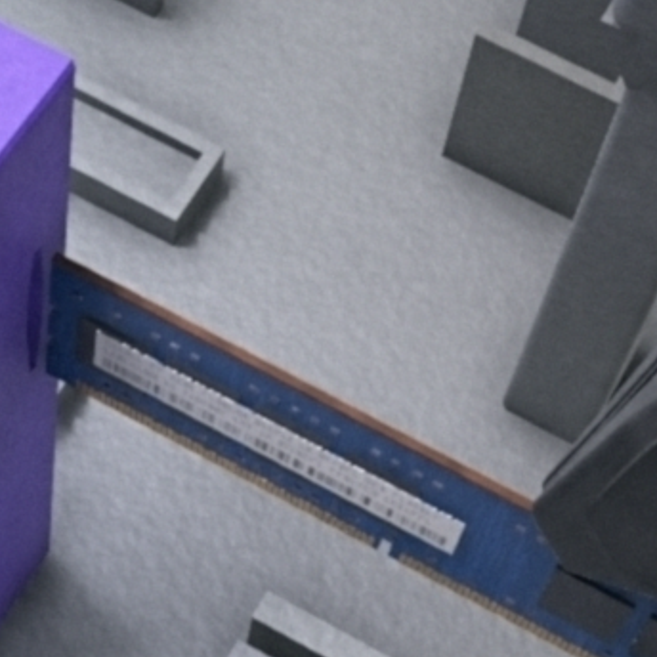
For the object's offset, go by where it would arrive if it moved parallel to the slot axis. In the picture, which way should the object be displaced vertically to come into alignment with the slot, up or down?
Down
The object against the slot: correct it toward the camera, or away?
toward the camera
